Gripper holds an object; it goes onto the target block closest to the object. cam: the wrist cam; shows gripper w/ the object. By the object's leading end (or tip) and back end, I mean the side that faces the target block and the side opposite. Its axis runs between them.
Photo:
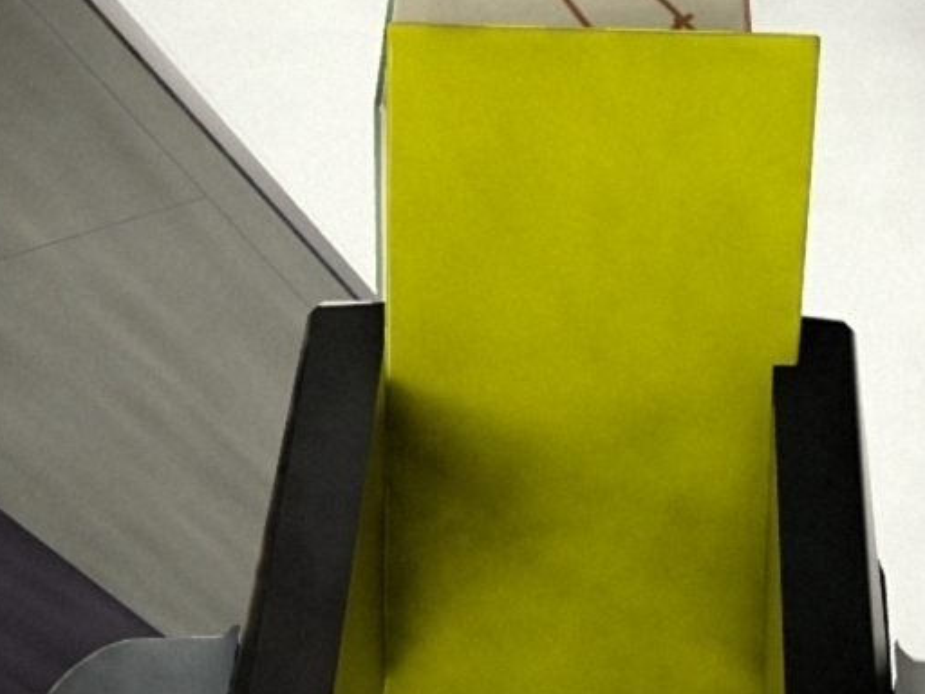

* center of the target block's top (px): (555, 238)
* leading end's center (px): (592, 344)
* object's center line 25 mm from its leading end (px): (584, 603)
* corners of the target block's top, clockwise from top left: (369, 105), (763, 130), (714, 351), (373, 333)
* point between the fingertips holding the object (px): (592, 379)
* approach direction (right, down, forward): [0.00, -0.74, 0.68]
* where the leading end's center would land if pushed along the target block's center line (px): (594, 222)
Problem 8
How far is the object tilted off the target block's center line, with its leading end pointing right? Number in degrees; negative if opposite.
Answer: +1
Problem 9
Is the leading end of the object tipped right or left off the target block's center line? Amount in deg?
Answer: right, 1°
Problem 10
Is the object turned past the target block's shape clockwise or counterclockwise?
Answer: counterclockwise
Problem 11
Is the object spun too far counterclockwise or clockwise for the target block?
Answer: Counterclockwise
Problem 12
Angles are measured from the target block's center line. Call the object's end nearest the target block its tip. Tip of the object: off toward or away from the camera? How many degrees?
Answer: Away, 10°
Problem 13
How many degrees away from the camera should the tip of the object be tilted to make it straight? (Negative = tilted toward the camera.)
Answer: -10°
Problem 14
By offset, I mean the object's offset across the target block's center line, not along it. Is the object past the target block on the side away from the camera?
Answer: No
